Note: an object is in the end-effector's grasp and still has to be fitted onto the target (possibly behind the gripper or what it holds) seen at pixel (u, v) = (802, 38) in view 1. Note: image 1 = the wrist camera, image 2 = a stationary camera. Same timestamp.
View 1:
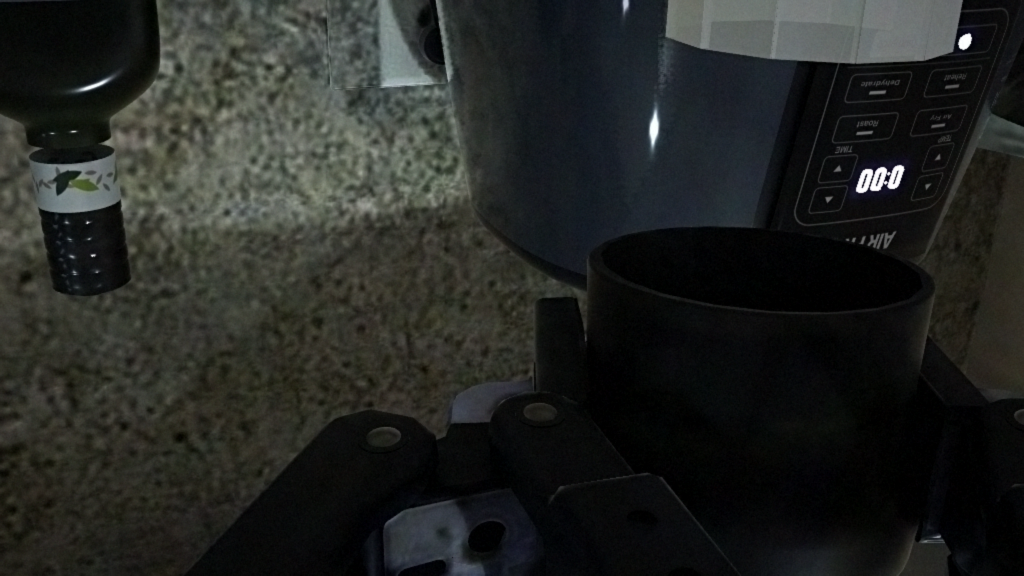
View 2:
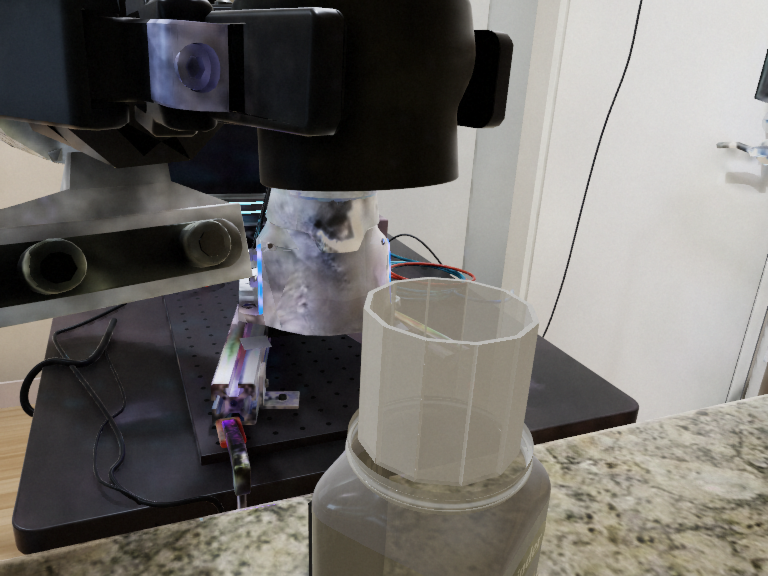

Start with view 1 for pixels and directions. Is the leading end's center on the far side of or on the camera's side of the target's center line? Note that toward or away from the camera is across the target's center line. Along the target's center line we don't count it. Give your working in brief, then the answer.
View 1: leading end at x=756, y=262, target at x=802, y=38
View 2: leading end at x=360, y=179, target at x=450, y=306
Let g be the gap along the axis, d the offset away from view 1's camera, and s the offset to the right in view 1
s ≈ -2.4 mm
In view 1 it looks 30.3 mm out along the axis: 0.99 g - 0.14 d = 30.3
In view 2 it looks -24.2 mm across the axis (right is positive): 0.92 d + 0.39 s = -24.2
Solving: g = 27.0 mm, d = -25.3 mm
So: camera's side

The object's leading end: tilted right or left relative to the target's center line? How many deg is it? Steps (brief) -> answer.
Leading end at x=756, y=262
30 mm back along its center line: x=738, y=458
If it were straight, that would be at x=733, y=448
The difference has a component of 6.1 px right
At about 6.92 px/mm, that's 6.1 / 6.92 = 0.9 mm
Its tail end leans asin(0.9 / 30) = 2° that way, so its leading end points left
So: left, 2°

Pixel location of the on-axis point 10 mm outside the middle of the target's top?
x=794, y=104

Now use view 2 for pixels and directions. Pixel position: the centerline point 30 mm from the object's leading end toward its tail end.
x=356, y=45

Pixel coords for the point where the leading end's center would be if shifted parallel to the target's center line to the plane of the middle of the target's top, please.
x=355, y=286

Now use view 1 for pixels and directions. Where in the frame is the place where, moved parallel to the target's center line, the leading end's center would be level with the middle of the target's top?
x=781, y=65

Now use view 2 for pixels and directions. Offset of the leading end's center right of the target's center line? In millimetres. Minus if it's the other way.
-23.5

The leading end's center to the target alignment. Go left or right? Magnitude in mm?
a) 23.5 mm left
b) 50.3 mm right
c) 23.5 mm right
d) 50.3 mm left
c
